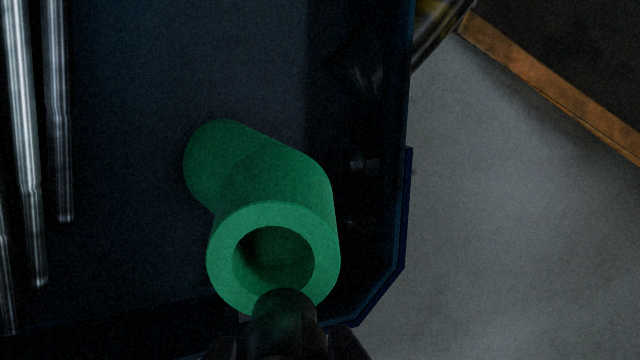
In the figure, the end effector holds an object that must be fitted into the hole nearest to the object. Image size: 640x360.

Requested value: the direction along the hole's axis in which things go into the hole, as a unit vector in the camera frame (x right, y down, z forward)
[-0.03, -0.38, 0.92]
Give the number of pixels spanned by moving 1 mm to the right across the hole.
4.7
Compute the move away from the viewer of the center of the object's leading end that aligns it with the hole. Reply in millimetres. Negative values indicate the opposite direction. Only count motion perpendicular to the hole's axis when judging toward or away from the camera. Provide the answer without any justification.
-2.4
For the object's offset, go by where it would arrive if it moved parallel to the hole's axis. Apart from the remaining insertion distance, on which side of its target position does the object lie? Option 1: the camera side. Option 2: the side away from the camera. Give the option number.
2
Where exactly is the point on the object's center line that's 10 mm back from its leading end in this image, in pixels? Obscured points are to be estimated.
(283, 344)
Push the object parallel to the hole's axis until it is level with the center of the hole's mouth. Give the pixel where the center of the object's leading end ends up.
(285, 273)
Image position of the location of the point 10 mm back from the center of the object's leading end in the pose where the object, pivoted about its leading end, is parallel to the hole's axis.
(283, 345)
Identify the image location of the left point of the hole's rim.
(231, 261)
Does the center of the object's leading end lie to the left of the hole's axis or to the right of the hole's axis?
right
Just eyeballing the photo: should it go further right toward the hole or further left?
It should go further left.
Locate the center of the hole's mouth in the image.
(273, 263)
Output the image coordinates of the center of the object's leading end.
(284, 313)
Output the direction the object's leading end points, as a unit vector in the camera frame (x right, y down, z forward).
[-0.03, -0.37, 0.93]
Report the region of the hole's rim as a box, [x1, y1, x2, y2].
[231, 225, 314, 298]
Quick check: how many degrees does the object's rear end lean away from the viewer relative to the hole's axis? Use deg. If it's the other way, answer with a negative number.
-1
